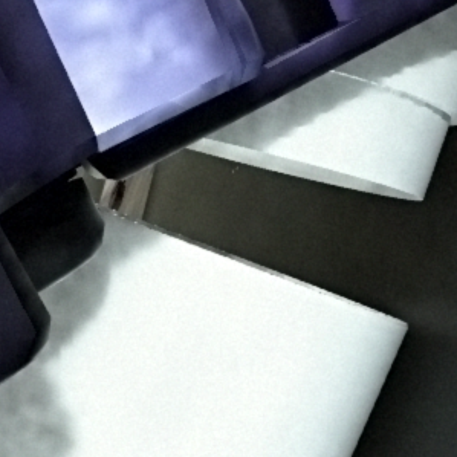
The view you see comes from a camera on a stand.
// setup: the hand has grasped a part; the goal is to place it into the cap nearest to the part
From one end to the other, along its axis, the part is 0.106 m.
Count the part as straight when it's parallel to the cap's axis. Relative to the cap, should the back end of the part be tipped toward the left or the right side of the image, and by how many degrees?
Toward the right side, 6.2 degrees

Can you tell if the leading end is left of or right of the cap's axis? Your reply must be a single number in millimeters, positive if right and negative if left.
0

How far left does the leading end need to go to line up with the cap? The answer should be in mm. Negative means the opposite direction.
0

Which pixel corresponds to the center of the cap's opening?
(221, 252)

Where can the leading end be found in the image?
(260, 167)

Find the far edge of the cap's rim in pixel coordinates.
(222, 251)

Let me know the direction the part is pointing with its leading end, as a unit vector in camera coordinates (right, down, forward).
[-0.24, 0.95, 0.22]

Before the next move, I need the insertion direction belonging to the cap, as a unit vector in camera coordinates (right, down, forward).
[-0.35, 0.91, 0.21]

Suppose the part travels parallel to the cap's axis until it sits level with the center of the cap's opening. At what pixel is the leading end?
(225, 254)

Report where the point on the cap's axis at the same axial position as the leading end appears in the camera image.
(256, 165)

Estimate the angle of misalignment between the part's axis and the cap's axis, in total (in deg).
6.3°
